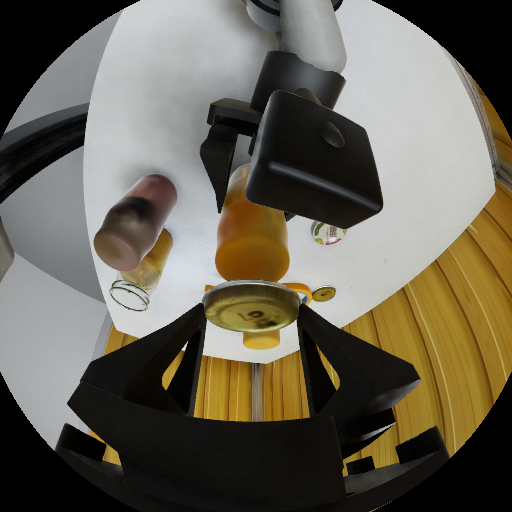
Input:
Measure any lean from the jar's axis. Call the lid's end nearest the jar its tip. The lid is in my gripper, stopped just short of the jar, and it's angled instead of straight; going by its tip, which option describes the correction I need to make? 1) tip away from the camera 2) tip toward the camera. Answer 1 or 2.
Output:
1

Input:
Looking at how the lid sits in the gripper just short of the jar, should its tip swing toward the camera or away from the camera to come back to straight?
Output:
Its tip should swing 4° away from the camera.

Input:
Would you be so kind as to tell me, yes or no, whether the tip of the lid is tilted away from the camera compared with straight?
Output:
No

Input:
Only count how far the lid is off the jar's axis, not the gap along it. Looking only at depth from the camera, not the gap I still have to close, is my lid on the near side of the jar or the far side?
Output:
It's on the far side.

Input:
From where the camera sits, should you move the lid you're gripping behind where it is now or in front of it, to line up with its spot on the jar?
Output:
In front
